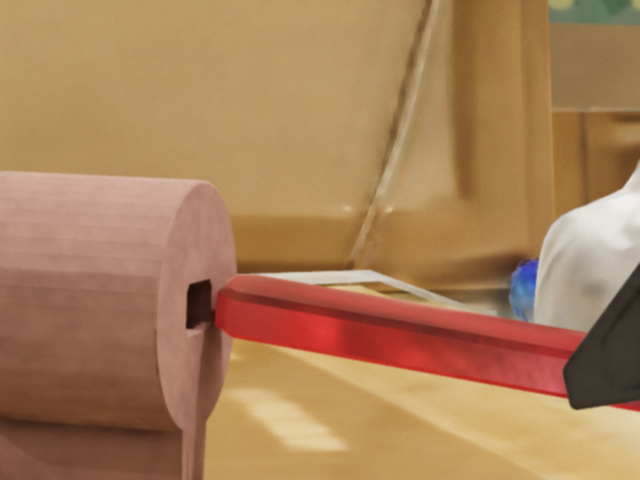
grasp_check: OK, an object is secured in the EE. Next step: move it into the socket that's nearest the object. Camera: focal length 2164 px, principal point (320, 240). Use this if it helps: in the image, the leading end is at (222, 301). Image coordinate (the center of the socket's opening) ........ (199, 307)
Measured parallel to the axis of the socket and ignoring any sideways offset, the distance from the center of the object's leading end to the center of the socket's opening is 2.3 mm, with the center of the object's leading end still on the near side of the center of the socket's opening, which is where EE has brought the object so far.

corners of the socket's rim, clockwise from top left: (187, 284), (211, 278), (210, 329), (185, 337)
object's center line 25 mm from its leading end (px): (305, 317)
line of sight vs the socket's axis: 72 degrees
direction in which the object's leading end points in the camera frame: [-0.96, -0.17, 0.24]
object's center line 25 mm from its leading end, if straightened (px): (306, 307)
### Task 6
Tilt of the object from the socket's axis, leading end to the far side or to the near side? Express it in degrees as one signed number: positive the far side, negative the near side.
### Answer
-2
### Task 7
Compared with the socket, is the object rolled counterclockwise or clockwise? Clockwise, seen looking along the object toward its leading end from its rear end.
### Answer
counterclockwise
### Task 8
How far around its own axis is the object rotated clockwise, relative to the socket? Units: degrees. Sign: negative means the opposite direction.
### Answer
-12
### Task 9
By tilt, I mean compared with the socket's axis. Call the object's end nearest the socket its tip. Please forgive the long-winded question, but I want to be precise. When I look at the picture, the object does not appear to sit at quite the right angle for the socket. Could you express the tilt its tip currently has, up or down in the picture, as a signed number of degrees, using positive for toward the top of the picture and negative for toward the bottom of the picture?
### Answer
+6°
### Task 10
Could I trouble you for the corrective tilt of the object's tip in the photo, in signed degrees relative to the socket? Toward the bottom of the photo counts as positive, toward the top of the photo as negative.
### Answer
+6°
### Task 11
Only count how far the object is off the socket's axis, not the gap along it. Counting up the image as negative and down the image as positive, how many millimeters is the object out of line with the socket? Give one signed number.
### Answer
-2.0 mm
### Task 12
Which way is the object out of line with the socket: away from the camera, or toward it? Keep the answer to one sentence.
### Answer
It is out of line away from the camera.
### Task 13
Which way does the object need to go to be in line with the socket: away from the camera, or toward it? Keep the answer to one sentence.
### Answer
It needs to go toward the camera.
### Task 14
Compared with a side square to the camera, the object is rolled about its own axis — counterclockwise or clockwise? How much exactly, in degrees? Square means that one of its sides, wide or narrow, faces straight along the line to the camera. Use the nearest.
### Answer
21 degrees counterclockwise
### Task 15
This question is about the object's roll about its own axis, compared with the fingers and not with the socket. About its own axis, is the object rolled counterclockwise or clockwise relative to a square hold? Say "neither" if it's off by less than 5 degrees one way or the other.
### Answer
counterclockwise
